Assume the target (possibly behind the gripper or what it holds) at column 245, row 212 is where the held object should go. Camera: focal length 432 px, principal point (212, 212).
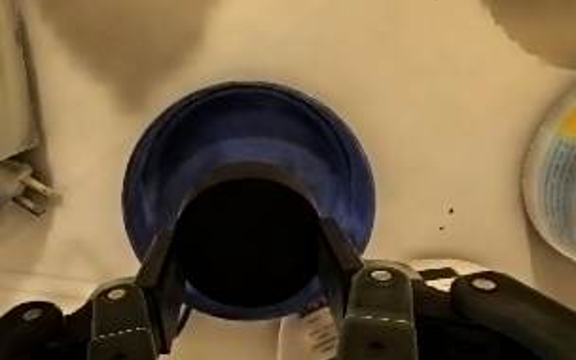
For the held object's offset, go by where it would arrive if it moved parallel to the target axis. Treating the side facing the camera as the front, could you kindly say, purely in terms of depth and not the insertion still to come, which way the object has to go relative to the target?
Toward the back
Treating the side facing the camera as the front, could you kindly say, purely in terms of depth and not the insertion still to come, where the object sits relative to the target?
In front of it
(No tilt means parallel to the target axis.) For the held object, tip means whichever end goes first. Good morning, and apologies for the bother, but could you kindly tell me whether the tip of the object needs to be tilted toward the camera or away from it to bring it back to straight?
Away
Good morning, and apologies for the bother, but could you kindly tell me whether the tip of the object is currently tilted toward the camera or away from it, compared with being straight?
Toward
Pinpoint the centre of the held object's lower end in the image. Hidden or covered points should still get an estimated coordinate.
(248, 226)
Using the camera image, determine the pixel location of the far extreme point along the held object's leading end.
(247, 283)
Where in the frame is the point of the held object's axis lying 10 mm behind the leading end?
(248, 241)
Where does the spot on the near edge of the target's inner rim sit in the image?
(246, 84)
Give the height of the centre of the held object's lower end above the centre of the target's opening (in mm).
30.0 mm
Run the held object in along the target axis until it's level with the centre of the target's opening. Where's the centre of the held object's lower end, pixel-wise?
(248, 200)
